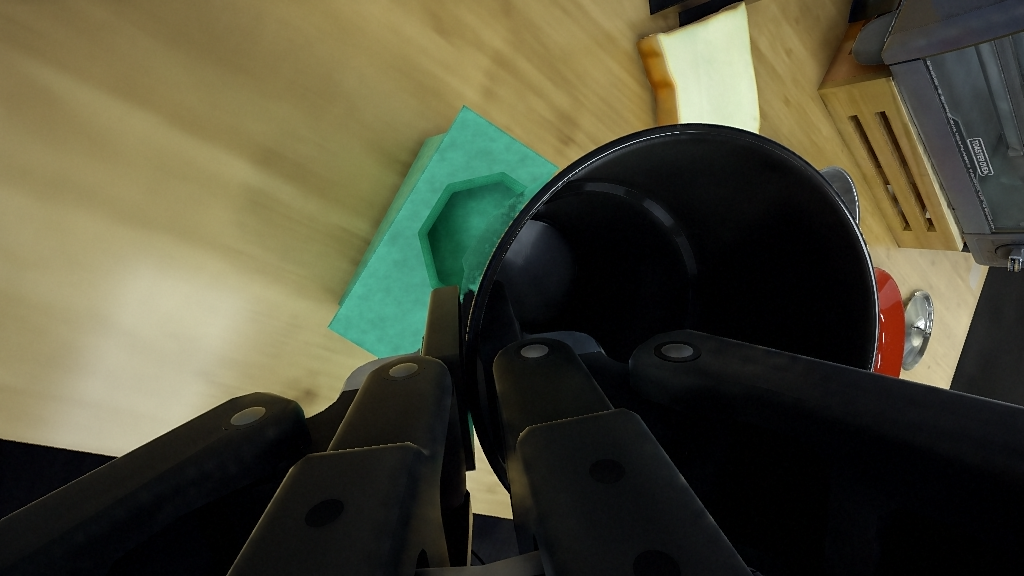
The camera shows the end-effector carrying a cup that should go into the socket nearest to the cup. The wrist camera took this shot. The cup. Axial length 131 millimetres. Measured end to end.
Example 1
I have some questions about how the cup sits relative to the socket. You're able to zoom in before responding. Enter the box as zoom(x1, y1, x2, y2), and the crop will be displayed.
zoom(280, 80, 690, 490)
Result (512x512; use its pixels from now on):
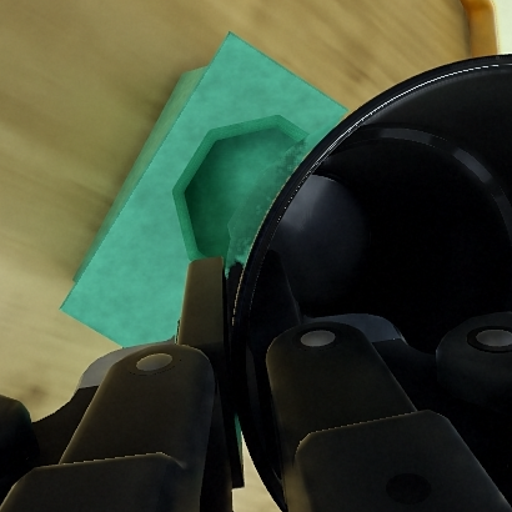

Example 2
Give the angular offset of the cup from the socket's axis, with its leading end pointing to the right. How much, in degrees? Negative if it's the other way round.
-7.7

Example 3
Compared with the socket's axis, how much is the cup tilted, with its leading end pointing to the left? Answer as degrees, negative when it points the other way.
7.7

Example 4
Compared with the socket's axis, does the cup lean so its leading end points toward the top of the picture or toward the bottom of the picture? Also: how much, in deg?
up, 3.4°

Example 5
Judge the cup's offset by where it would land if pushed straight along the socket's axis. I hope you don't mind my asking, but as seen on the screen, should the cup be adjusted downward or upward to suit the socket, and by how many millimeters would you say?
Upward, 10.3 mm

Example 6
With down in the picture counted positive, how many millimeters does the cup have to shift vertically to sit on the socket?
-10.3 mm

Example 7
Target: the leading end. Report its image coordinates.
(305, 236)

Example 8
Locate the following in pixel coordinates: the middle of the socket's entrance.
(263, 206)

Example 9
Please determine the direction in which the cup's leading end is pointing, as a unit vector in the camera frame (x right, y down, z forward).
[-0.19, -0.15, 0.97]

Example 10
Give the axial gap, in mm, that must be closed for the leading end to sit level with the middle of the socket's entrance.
Can't tell exactly from nearly end-on: roughly 0 to 23 mm. A look from the side would settle it.

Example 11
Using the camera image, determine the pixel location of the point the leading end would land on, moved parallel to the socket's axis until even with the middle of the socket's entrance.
(304, 235)

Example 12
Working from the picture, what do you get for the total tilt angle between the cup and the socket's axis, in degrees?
8.4°
